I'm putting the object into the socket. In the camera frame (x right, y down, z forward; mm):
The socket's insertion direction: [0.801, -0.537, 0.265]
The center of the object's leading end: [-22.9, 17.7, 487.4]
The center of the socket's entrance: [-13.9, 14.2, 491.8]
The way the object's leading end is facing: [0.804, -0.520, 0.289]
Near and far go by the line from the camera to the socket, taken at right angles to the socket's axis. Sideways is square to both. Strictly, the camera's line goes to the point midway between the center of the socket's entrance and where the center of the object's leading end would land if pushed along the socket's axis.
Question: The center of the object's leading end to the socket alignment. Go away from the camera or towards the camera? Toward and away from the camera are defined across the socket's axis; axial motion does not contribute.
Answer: Away

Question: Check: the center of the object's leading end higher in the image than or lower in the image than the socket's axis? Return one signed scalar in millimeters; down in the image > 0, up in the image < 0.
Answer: -2.1

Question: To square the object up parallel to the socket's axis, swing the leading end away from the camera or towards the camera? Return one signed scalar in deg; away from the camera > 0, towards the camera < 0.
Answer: -1

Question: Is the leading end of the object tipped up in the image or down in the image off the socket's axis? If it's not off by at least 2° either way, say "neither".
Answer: neither
